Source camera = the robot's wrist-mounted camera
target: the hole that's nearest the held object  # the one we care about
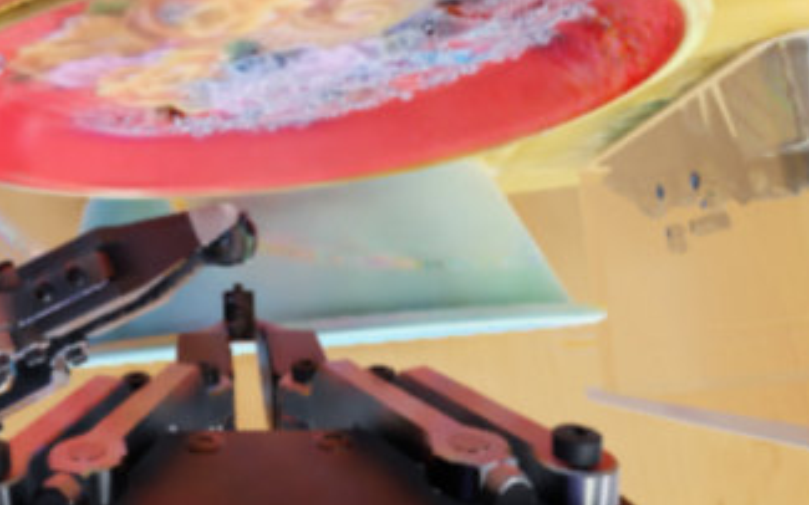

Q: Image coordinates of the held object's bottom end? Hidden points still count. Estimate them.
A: (237, 284)
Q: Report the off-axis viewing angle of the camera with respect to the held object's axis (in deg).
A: 82
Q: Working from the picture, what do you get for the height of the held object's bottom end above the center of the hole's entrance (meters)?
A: 0.0062
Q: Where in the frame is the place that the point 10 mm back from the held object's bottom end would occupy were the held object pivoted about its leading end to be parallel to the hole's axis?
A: (241, 322)
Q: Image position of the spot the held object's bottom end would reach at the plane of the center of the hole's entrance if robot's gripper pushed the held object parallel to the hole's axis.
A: (235, 261)
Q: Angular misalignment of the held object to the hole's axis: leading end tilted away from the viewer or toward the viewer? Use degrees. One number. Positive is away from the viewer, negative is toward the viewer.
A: 3
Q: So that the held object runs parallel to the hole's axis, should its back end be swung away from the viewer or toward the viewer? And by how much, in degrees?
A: 3 degrees away
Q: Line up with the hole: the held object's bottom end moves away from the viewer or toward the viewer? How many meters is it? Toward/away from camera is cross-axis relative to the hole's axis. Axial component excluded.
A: Unclear from this view: probably between 0.0170 m toward and 0.0100 m away. I'd look again from closer, or from another side.
